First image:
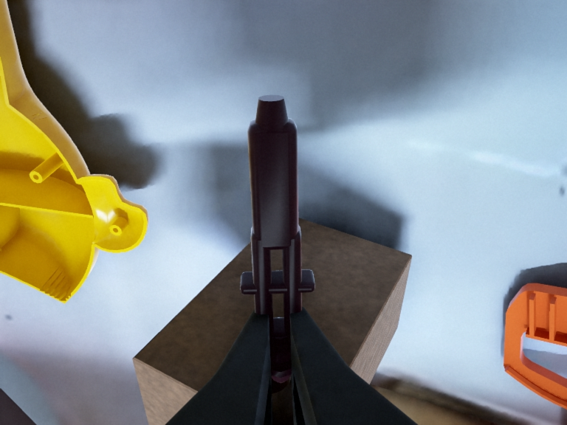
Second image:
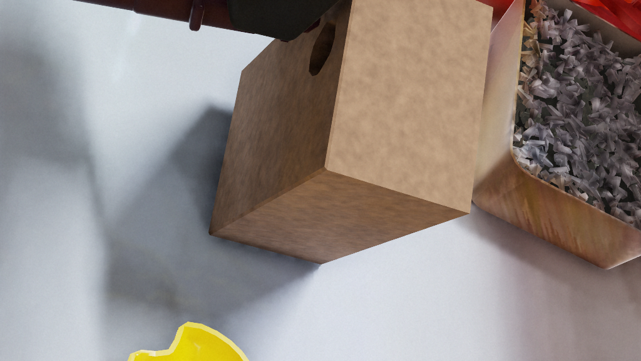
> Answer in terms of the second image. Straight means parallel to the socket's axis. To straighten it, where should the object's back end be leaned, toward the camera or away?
It should be leaned toward the camera.

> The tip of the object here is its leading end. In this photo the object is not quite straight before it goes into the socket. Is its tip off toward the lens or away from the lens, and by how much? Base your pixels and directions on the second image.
Toward the lens, 4°

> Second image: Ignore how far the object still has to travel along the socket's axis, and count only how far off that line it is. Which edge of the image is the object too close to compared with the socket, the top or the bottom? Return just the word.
top

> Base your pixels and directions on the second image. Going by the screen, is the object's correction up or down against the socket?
The correction is down on the screen.

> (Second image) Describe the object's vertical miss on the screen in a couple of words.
Too far up

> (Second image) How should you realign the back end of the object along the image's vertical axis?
Tilt it up
